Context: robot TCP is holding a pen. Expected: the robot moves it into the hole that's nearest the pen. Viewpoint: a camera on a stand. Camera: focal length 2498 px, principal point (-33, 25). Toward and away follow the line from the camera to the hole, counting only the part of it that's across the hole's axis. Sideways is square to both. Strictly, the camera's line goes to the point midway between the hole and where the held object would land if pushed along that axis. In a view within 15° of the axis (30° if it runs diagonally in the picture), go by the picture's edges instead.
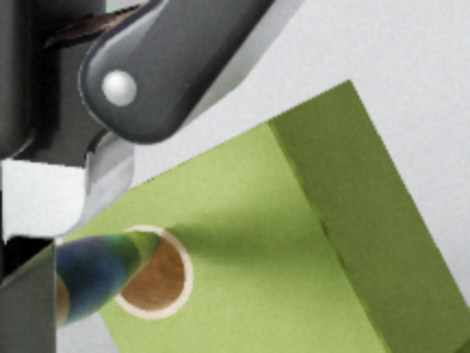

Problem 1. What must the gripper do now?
Move the pen 4.0 mm toward the bottom of the picture and 4.8 mm further from the camera. Then guide it straight in.
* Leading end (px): (154, 239)
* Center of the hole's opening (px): (148, 272)
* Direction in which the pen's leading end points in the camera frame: [0.44, -0.12, 0.89]
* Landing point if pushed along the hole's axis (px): (159, 236)
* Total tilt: 1°
